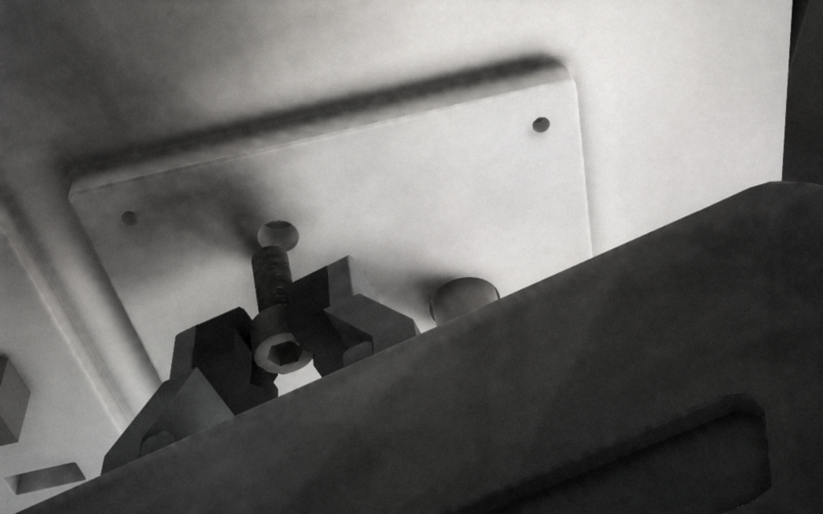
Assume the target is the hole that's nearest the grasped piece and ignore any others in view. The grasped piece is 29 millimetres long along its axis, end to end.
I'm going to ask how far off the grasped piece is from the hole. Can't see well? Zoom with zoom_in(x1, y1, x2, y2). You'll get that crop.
zoom_in(160, 190, 350, 380)
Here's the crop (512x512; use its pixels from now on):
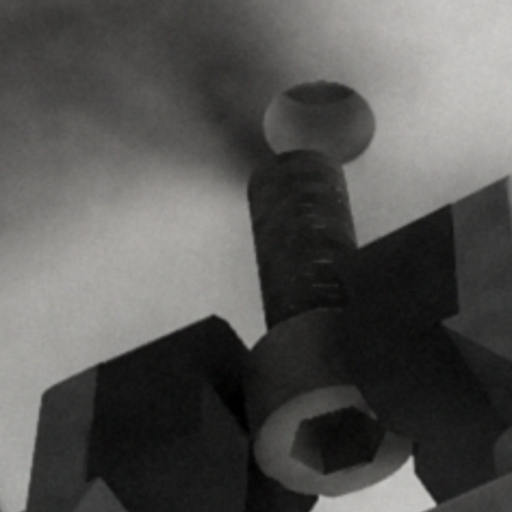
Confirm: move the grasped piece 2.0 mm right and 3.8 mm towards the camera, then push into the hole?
No. Swing the grasped piece's rear end 6° left and 5° towards the camera, pivoting on its leading end. Then make that move, and guide it straight in.
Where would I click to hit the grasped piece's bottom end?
[295, 183]
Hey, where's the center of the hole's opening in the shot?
[319, 126]
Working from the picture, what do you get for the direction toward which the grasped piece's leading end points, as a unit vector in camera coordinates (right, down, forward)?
[-0.21, -0.68, 0.70]
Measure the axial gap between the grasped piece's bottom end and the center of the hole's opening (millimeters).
2.8 mm
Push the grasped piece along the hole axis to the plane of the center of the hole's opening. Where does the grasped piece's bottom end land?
[295, 162]
